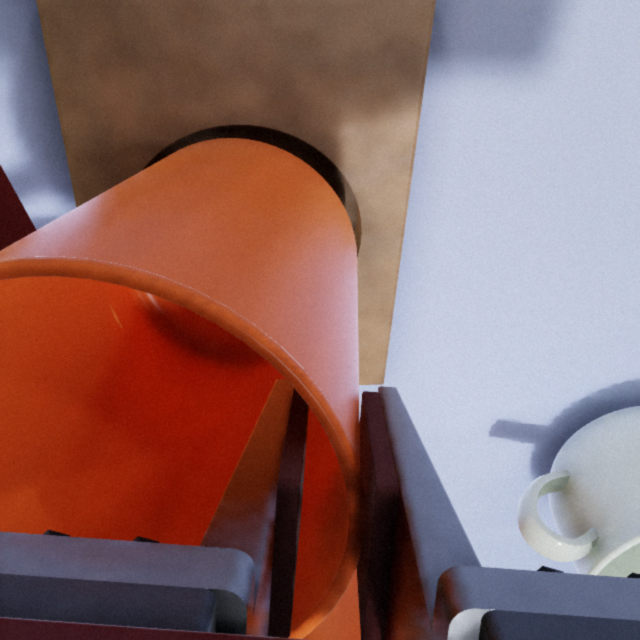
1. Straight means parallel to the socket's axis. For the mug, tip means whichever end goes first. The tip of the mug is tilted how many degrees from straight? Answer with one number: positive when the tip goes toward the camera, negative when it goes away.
-10°
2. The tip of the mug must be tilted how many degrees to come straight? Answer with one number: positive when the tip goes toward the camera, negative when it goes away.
+10°
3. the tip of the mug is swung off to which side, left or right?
right
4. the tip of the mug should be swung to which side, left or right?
left
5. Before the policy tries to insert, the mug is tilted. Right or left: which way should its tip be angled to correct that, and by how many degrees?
Left, 10 degrees
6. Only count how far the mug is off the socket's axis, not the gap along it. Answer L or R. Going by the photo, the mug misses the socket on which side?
L
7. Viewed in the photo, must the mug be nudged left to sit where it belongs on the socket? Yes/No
No
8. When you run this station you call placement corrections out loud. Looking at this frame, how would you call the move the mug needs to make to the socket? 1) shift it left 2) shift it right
2
